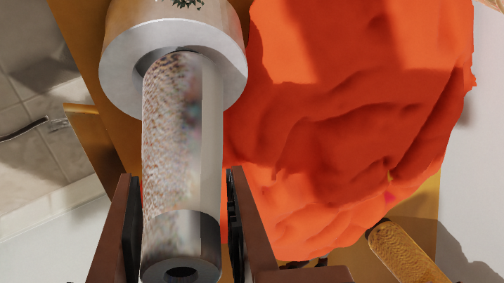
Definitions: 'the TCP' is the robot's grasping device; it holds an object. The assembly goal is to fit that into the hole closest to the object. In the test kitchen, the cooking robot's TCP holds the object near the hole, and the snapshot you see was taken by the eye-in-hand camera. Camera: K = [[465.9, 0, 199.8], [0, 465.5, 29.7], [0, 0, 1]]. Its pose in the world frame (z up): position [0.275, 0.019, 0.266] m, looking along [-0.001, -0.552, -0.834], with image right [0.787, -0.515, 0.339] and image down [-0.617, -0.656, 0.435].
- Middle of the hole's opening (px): (173, 78)
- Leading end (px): (183, 71)
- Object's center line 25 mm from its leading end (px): (183, 104)
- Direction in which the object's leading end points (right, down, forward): [-0.03, -0.59, 0.80]
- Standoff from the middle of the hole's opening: 5 mm
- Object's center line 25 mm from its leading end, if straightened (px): (183, 105)
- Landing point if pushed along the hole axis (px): (183, 65)
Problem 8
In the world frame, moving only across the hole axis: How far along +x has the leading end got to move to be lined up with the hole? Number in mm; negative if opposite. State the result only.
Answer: -9
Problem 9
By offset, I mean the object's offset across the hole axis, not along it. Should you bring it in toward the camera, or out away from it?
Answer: Out away from it
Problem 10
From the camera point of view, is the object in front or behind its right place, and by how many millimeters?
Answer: In front, 10 mm
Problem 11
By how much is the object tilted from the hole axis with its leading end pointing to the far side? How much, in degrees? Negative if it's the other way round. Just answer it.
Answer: 2
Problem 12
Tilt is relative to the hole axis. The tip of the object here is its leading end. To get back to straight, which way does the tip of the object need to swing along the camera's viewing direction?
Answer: Toward the camera
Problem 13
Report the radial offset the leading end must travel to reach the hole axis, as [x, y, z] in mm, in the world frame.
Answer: [-9.2, -5.6, -3.5]
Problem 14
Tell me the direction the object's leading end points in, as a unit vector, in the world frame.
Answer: [0.34, -0.04, -0.94]
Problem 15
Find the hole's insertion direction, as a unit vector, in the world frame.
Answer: [0.36, 0.00, -0.93]
